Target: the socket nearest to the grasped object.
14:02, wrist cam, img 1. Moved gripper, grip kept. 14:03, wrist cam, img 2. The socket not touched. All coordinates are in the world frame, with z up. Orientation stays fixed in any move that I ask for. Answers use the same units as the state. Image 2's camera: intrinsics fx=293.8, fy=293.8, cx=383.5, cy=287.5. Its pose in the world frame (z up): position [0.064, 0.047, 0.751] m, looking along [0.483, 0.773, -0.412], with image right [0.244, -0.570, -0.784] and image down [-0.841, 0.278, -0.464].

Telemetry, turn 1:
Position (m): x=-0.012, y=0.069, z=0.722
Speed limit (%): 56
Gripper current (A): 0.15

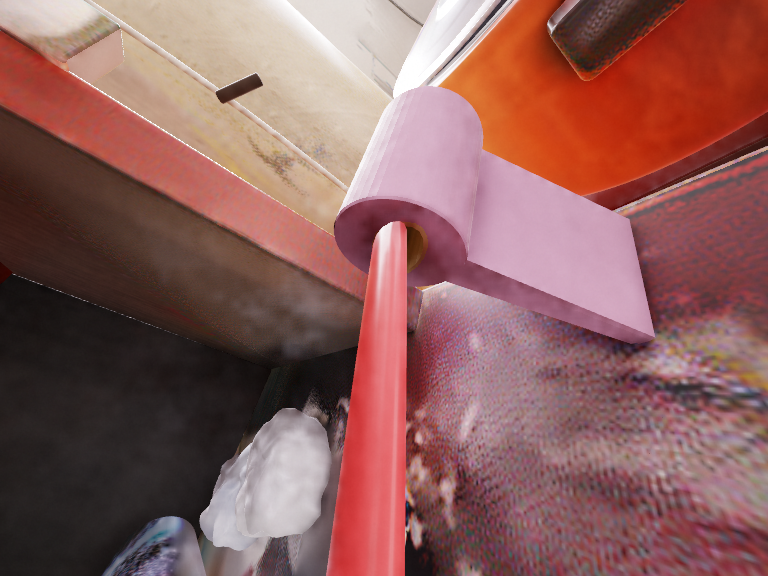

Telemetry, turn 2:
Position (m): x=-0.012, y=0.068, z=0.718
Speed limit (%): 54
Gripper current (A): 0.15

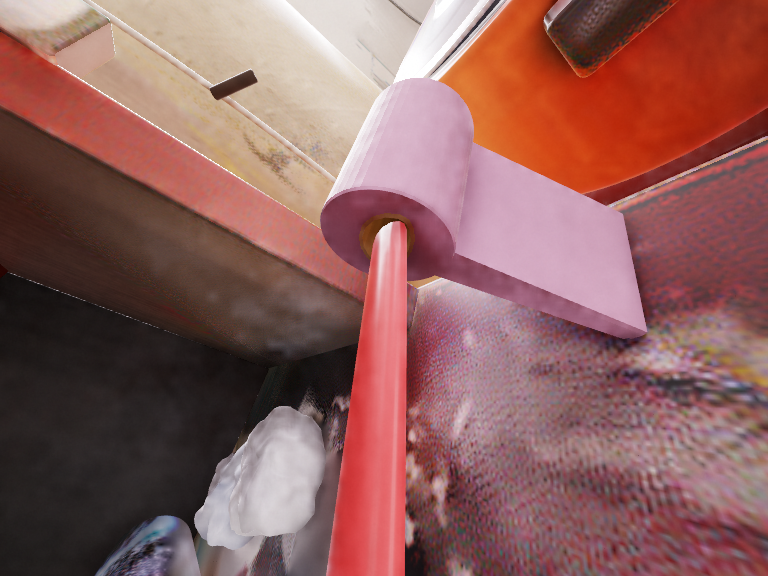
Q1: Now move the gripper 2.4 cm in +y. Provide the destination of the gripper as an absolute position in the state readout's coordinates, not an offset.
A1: x=-0.012, y=0.092, z=0.718
